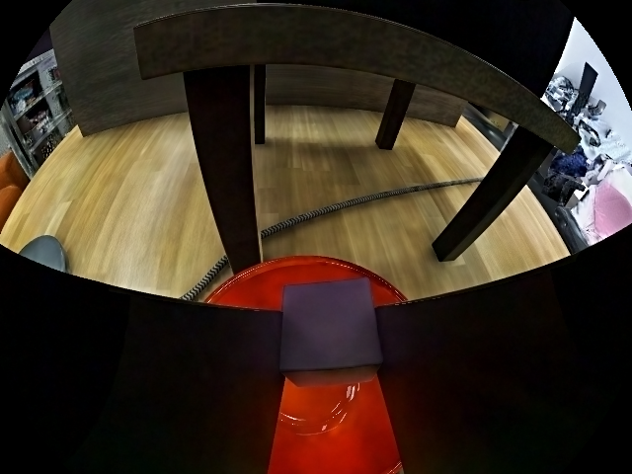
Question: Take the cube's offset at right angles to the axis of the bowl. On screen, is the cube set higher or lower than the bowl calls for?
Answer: higher

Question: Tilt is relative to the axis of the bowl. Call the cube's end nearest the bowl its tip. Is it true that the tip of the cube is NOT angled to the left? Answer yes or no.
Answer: yes

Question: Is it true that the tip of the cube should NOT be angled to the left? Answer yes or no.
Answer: no

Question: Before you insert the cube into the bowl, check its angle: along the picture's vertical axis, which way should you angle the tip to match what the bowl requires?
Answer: Up

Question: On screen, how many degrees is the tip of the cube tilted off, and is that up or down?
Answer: 10°, down

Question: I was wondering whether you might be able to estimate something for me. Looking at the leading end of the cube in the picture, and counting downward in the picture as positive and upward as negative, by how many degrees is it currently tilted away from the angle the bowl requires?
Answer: +10°

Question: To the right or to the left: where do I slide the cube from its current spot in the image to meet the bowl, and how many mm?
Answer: To the left, 4.8 mm
